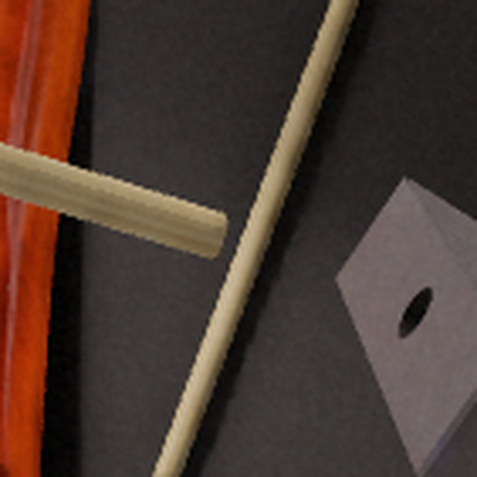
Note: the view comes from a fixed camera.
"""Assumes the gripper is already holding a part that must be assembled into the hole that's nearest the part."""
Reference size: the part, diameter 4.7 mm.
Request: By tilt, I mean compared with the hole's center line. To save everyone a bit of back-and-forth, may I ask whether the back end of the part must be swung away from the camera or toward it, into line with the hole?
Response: Toward
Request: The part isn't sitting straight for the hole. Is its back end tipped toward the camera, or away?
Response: Away
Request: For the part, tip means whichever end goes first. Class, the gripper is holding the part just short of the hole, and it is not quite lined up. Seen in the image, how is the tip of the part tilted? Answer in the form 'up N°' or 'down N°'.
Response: up 13°
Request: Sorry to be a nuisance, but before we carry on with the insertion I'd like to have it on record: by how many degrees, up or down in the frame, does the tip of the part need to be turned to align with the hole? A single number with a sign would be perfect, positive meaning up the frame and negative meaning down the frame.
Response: -13°
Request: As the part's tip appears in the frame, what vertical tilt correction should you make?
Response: Tip tilted down
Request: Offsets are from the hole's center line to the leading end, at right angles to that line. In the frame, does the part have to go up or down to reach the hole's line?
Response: It has to go up in the frame.
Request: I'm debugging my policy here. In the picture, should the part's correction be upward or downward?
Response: Upward
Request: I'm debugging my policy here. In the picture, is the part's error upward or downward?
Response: Downward
